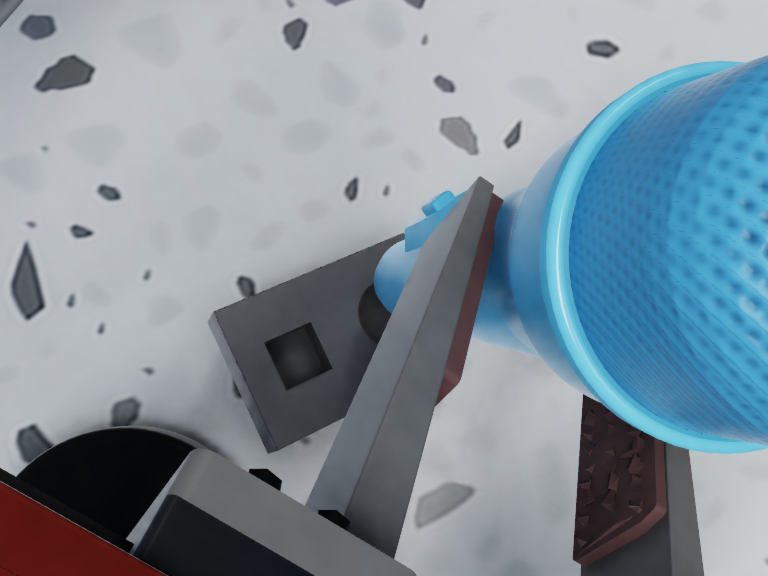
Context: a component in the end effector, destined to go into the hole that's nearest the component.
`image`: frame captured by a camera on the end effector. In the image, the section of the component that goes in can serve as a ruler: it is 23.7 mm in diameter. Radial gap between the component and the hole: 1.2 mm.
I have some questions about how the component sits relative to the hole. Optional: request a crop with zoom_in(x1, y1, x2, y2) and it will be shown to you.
zoom_in(310, 190, 500, 380)
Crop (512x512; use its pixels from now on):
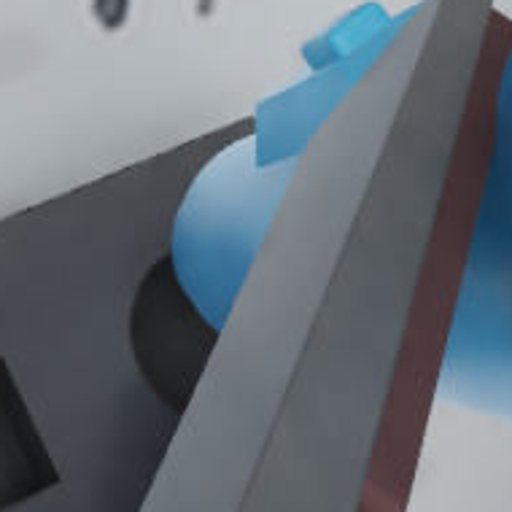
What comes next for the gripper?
Tilt the component's back end 6 deg right and 13 deg toward the top of the picture, pivoting on its leading end. Move the component 2.8 mm left and 11.2 mm toward the bottom of the picture. Then guide it straight in.
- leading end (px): (250,246)
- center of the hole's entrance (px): (221,331)
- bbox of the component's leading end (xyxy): [169, 163, 331, 328]
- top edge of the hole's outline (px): (221,239)
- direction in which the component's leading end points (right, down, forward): [-0.19, 0.01, 0.98]
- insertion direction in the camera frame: [-0.30, 0.24, 0.92]
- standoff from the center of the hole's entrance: 4.6 mm
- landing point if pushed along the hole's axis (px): (240,254)
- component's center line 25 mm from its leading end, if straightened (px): (314,198)
